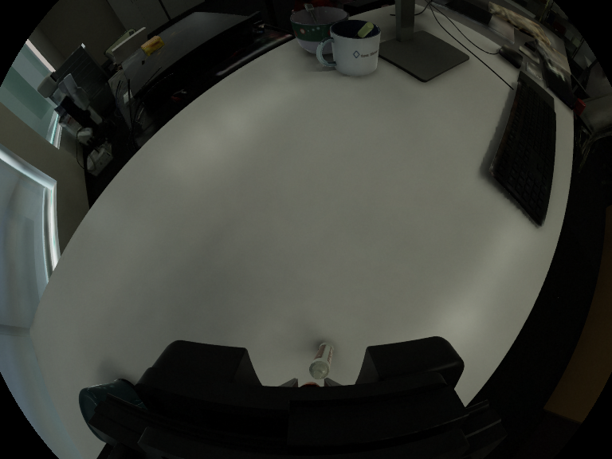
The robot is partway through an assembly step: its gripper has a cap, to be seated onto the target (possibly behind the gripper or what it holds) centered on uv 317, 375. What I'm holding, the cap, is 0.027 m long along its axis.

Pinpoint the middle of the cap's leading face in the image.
(311, 391)
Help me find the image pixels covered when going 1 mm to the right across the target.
1.3
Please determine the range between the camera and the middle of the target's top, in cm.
19.3 cm
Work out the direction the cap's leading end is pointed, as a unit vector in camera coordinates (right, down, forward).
[0.08, 0.46, 0.88]
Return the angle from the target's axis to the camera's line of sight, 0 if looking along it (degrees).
19
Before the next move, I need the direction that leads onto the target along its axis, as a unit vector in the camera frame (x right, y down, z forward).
[0.11, 0.30, 0.95]
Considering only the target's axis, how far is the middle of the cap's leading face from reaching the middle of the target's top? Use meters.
Can't tell exactly from this far: roughly 0.0110 to 0.0310 m. A closer look would help.
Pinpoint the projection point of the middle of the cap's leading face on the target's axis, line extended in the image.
(315, 385)
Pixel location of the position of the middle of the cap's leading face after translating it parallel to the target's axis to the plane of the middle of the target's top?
(313, 381)
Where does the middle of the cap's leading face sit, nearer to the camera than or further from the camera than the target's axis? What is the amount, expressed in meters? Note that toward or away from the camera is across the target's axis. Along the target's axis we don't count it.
0.0054 m further
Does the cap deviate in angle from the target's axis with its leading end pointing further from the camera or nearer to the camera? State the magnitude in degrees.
Unclear from this view: probably between 23° nearer and 17° further. I'd look again from closer, or from another side.
